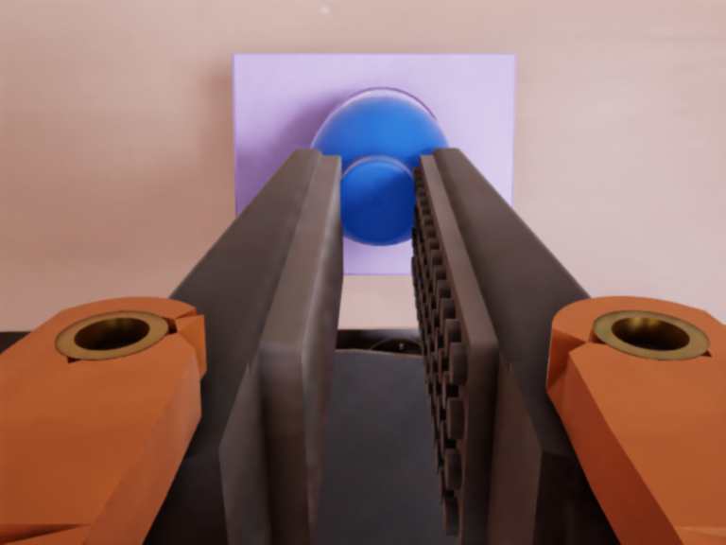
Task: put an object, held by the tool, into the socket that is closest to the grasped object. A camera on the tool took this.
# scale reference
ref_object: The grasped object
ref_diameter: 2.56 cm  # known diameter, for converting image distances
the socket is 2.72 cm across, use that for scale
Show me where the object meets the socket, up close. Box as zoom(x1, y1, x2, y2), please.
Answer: zoom(260, 70, 500, 310)
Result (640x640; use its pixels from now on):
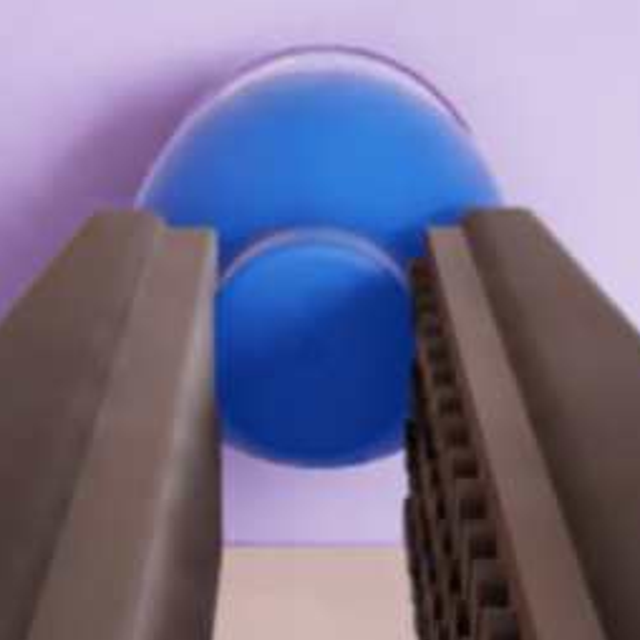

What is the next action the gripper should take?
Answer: Swing the object's top 2.9° right and 14.6° up in the image, pivoting on its leading end. Then push it straight in.

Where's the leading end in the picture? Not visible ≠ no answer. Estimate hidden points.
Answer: (325, 209)

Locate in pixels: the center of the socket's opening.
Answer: (323, 217)

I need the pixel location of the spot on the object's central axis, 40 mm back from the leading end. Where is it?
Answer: (312, 349)

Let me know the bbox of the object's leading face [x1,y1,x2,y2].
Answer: [171, 50, 480, 359]

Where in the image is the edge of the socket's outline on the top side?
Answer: (323, 44)

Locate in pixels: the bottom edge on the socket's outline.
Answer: (322, 387)

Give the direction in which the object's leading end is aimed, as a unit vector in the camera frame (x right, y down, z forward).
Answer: [0.04, -0.36, 0.93]

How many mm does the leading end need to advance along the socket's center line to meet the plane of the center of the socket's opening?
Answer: Hard to tell when looking along the axis: roughly 4 to 20 mm. A look from the side would settle it.

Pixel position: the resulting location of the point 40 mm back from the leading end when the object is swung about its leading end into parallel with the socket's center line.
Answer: (351, 164)

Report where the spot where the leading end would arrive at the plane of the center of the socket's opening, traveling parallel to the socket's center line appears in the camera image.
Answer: (322, 216)
